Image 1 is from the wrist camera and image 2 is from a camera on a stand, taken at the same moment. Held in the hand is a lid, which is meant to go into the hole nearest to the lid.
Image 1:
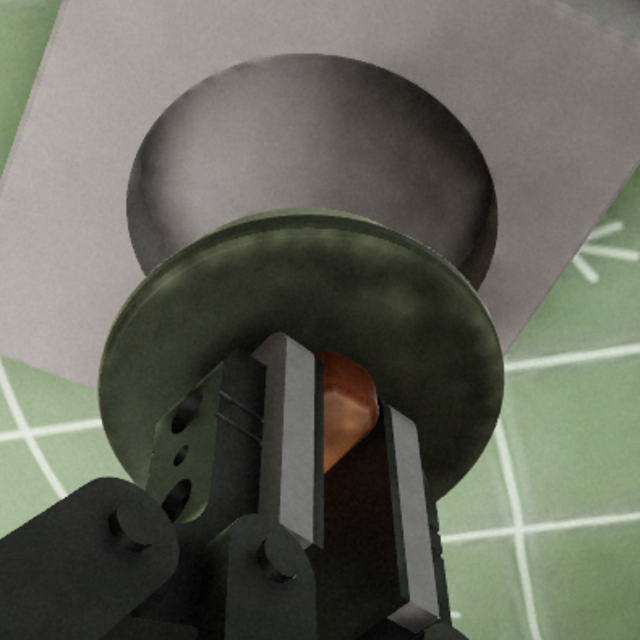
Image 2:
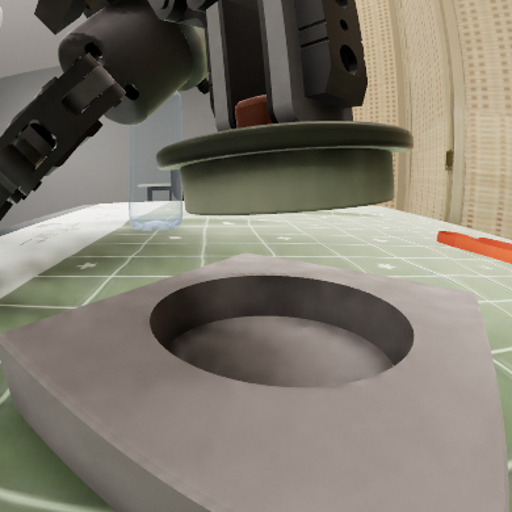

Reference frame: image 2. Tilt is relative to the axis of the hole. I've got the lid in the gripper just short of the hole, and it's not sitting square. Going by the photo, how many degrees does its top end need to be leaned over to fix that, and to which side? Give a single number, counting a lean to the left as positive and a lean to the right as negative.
-6°

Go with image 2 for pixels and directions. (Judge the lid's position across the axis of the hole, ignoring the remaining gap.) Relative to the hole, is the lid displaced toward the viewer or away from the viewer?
Away from the viewer

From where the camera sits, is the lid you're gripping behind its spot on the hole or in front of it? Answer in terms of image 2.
Behind

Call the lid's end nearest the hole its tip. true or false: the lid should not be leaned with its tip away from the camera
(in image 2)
true

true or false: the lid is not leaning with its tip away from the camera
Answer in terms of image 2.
false
